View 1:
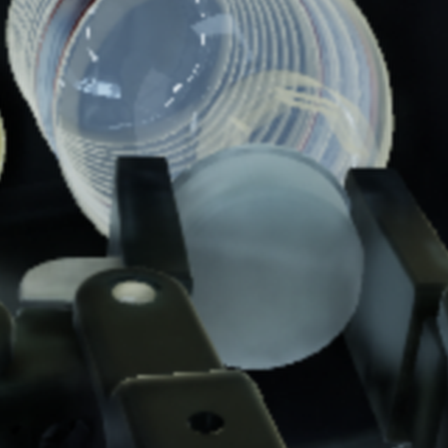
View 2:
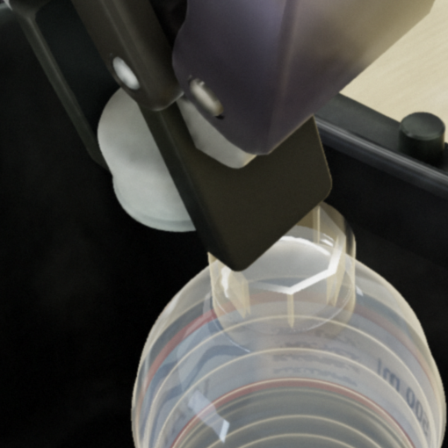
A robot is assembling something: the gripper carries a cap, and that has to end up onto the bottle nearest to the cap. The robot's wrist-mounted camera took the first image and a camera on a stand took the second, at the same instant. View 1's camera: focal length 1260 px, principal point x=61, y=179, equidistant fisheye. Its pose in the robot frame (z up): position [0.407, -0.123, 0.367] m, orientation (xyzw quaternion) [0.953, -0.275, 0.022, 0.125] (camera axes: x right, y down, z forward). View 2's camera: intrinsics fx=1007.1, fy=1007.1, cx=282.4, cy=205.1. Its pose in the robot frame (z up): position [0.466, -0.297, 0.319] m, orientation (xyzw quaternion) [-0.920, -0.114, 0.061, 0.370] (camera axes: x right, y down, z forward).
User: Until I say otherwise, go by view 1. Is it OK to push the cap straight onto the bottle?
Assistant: Not yet. Tilt the cap's back end 6° right and 10° up in the image, pivoting on its leading end. Move the cap 11.5 mm right and 6.4 mm up in the image. Then guide it straight on.
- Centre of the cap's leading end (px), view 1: x=252, y=242
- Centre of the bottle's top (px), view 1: x=300, y=169
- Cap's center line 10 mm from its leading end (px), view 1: x=262, y=275
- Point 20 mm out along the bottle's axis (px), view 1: x=343, y=201
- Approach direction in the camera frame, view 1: [-0.11, -0.23, 0.97]
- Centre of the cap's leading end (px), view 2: x=201, y=162
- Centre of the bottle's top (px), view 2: x=281, y=244
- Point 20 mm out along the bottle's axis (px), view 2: x=277, y=158
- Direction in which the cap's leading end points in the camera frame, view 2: [0.22, 0.64, 0.73]
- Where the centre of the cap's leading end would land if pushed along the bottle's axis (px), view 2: x=209, y=228
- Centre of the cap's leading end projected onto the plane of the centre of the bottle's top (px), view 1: x=224, y=212
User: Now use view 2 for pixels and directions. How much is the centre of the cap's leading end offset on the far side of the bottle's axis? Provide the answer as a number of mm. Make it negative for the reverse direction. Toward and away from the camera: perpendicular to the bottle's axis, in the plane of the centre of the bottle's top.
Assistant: 4.9
